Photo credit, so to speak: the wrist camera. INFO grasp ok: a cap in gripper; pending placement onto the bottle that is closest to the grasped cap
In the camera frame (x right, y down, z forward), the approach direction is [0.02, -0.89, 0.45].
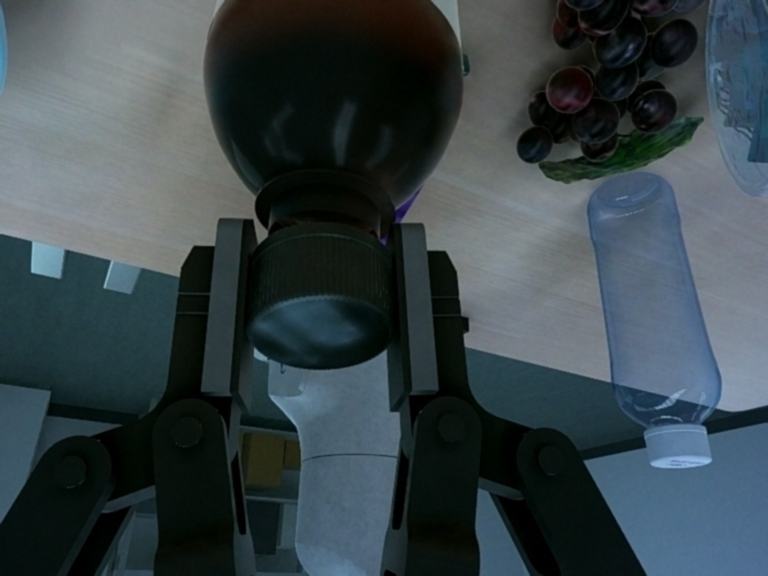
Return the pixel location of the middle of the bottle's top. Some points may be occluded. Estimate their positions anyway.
x=326, y=216
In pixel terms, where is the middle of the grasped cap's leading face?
x=322, y=268
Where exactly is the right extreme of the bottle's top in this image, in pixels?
x=396, y=222
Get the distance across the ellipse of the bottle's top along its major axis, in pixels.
142 px
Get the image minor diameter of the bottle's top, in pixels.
78 px
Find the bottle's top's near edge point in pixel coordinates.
x=329, y=172
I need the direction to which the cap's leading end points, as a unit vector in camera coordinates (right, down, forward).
[-0.06, -0.82, 0.58]
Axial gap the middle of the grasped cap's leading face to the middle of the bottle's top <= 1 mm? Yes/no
No
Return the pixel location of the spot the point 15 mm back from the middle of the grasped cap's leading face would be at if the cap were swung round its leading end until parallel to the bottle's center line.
x=317, y=332
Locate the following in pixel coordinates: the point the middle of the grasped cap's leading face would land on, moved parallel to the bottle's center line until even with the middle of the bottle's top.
x=326, y=216
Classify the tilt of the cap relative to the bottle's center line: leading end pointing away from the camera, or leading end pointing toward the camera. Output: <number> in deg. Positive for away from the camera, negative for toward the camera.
9
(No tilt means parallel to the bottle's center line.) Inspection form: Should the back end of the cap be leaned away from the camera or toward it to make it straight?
The back end should be leaned 9° away from the camera.
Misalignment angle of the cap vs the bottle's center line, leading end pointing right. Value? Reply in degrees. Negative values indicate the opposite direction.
-3
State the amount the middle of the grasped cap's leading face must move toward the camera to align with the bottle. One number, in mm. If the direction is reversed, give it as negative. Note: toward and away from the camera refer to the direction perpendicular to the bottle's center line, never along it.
0.2
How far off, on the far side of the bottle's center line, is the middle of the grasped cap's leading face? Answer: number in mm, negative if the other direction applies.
0.2
